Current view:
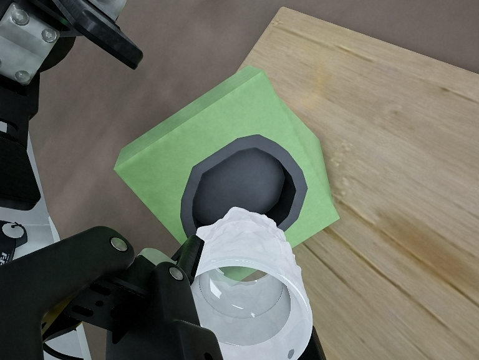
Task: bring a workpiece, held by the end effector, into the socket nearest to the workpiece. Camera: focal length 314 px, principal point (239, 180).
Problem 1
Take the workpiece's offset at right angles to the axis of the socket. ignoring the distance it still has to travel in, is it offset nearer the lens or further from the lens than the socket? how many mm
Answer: further from the lens, 24.8 mm

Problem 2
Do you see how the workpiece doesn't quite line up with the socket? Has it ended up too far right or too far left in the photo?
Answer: It's ended up too far left.

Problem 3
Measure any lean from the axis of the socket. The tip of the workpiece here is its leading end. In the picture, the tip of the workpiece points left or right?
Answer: right

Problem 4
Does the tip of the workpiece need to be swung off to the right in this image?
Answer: No.

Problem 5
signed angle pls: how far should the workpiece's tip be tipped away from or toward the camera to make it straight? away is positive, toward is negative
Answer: -12°

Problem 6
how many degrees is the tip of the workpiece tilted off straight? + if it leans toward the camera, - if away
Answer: -12°

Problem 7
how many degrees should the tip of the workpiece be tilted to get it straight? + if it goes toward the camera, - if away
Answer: +12°
